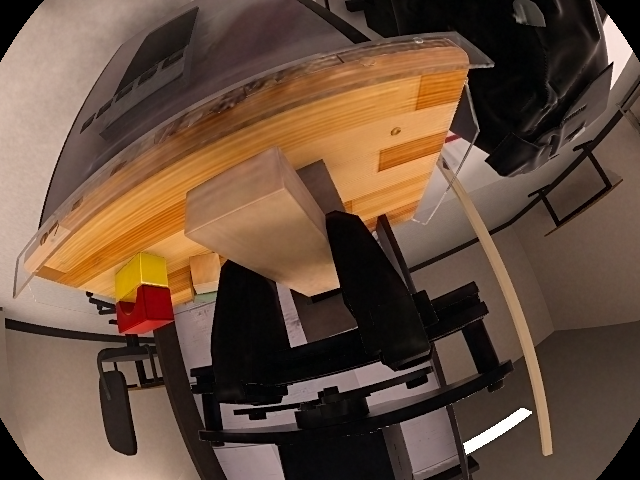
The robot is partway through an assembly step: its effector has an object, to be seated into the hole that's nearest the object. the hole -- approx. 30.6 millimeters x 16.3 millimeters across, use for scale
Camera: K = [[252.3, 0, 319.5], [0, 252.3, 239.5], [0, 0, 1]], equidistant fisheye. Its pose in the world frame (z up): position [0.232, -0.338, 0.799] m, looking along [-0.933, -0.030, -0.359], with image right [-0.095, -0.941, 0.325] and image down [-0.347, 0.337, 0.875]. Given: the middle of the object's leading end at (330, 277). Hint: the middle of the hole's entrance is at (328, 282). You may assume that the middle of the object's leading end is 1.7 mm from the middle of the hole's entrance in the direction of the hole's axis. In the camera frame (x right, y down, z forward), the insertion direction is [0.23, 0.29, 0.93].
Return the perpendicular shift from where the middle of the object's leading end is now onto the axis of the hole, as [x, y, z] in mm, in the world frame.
[-0.3, 2.3, 1.8]
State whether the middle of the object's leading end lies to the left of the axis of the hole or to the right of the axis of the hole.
right
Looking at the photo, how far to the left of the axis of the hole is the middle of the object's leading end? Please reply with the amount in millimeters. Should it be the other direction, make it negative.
-1.6
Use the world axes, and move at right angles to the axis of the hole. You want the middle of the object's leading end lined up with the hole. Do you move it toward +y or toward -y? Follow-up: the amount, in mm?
+y, 2.3 mm
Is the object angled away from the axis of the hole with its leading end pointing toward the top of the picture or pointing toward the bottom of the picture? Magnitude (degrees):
down, 2.8°
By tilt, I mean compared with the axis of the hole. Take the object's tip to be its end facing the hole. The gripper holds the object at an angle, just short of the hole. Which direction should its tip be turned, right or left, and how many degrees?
Left, 4.4 degrees
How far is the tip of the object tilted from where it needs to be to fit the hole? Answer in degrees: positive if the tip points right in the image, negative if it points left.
+4.4°
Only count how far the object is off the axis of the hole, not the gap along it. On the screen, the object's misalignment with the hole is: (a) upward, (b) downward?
(a) upward
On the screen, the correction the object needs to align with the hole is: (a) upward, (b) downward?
(b) downward
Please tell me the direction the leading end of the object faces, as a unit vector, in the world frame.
[-0.98, -0.20, 0.07]
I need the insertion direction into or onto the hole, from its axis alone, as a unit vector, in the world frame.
[-0.99, -0.14, 0.00]
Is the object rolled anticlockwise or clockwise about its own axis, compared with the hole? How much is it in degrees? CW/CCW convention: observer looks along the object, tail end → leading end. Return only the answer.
clockwise, 4.9°
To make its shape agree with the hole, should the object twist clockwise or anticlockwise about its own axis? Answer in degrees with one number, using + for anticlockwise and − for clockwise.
4.9
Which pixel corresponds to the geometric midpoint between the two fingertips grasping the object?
(294, 245)
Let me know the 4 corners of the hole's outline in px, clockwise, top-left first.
(298, 278), (349, 258), (359, 285), (307, 305)
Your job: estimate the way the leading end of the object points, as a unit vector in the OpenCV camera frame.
[0.30, 0.34, 0.89]
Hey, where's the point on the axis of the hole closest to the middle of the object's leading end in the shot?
(327, 281)
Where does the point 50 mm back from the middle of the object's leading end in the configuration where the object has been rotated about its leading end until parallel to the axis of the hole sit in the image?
(303, 255)
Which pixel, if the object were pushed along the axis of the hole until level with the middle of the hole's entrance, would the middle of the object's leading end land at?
(331, 277)
